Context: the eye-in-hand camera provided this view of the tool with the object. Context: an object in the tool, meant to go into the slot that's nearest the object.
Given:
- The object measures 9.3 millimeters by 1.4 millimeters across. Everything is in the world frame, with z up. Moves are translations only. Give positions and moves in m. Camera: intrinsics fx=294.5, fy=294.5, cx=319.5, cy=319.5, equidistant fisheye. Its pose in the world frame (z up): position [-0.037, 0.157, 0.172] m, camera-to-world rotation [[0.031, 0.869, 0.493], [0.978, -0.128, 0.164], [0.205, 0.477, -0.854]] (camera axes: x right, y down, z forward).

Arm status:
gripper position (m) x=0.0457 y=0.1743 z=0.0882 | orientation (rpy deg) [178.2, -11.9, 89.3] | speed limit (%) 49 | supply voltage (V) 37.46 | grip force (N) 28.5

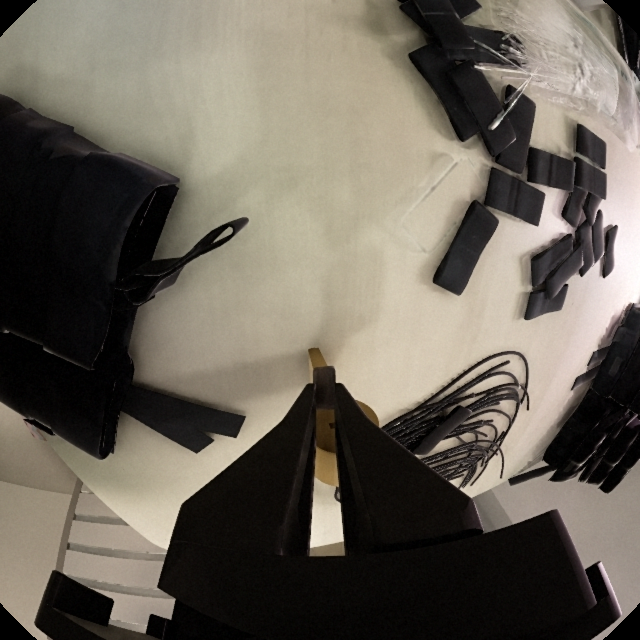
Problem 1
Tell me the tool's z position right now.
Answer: 0.0882 m
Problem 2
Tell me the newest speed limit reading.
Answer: 49%
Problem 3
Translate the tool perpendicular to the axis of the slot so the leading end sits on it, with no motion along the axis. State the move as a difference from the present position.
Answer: x=0.0000 y=0.0076 z=-0.0007
